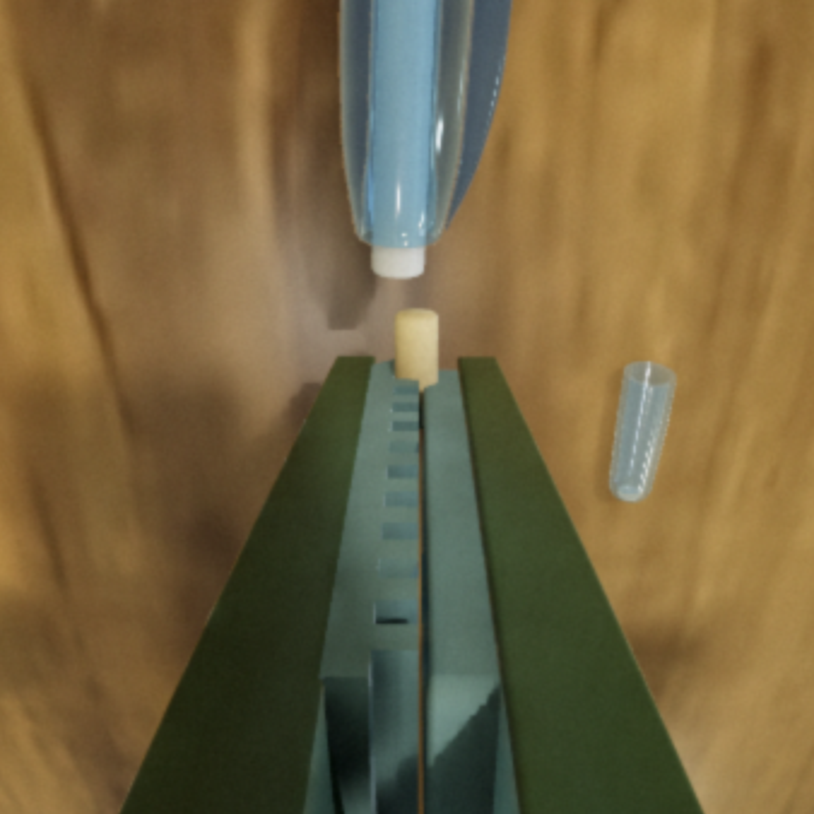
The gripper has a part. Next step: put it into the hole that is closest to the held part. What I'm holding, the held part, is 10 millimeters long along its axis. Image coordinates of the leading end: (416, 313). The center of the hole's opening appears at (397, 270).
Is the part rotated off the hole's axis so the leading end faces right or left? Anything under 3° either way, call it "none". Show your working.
Leading end at (416, 313)
10 mm back along its center line: (415, 428)
If it were straight, that would be at (413, 423)
The difference has a component of 2.7 px right
At about 11.72 px/mm, that's 2.7 / 11.72 = 0.2 mm
Its back end leans asin(0.2 / 10) = 1° that way, so its leading end points left
So: none
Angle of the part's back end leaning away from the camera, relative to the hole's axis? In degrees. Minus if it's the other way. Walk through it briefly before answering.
Leading end at (416, 313)
10 mm back along its center line: (415, 428)
If it were straight, that would be at (413, 423)
The difference has a component of 5.6 px towards the camera
At about 5.35 px/mm, that's 5.6 / 5.35 = 1.0 mm
Its back end leans asin(1.0 / 10) = 6° that way, so its leading end points away from the camera
So: -6
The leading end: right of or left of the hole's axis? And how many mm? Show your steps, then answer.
Leading end at (416, 313), hole at (397, 270)
Gap along the axis ≈ 2.9 mm
Pushed straight in, it lands at (417, 279)
Its miss has a component of 19.8 px right
Scale that way ≈ 12.31 px/mm
Offset = 19.8 / 12.31 = 1.6 mm
So: right, 1.6 mm
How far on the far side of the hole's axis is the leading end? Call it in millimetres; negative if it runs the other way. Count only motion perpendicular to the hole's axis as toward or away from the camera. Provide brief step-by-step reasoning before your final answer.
Leading end at (416, 313), hole at (397, 270)
Gap along the axis ≈ 2.9 mm
Pushed straight in, it lands at (417, 279)
Its miss has a component of 8.1 px towards the camera
Scale that way ≈ 3.69 px/mm
Offset = 8.1 / 3.69 = 2.2 mm
So: -2.2
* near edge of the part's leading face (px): (416, 318)
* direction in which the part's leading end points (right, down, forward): [0.01, -0.94, -0.34]
